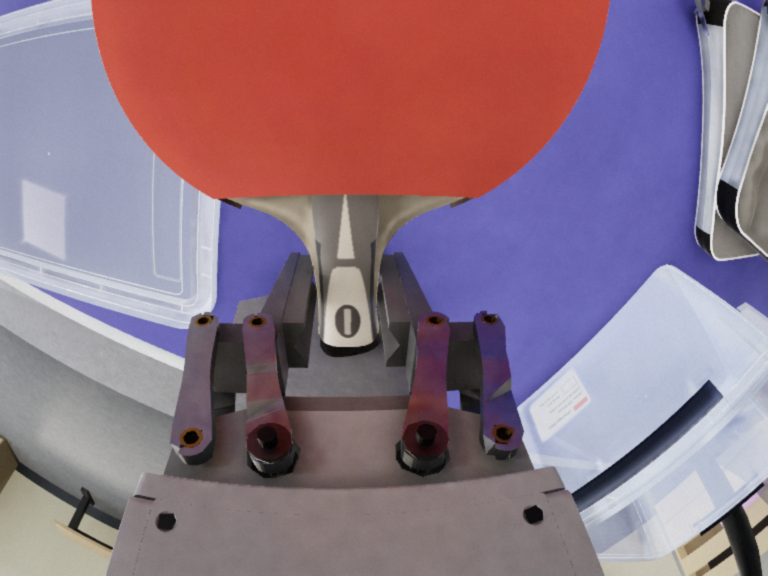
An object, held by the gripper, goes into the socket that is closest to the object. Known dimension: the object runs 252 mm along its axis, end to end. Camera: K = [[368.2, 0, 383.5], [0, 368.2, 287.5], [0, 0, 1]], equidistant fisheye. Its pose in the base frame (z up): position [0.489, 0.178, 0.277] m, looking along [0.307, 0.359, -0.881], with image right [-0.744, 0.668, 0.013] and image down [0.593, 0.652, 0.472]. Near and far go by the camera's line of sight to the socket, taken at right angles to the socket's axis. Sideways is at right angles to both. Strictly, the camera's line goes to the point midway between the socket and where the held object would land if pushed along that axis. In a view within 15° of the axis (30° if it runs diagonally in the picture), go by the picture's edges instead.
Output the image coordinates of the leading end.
[348, 329]
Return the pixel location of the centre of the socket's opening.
[351, 336]
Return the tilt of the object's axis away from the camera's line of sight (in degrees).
32
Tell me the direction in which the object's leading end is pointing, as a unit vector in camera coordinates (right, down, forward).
[-0.06, 0.62, 0.78]
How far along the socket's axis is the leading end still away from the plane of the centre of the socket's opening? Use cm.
0.64 cm
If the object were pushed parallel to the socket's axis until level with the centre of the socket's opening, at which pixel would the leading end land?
[351, 336]
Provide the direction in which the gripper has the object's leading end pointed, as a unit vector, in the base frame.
[0.65, 0.64, -0.40]
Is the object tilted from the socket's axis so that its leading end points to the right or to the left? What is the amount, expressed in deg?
12 degrees left
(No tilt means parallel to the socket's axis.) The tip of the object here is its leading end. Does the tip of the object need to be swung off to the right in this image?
Yes.
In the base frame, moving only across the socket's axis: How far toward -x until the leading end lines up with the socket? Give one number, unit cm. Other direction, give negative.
0.01
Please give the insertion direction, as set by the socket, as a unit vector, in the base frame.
[0.47, 0.84, -0.29]
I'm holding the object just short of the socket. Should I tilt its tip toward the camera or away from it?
Toward the camera.
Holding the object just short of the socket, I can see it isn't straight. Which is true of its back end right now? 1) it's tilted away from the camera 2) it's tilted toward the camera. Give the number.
2
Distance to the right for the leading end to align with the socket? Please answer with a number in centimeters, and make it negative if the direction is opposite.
0.01
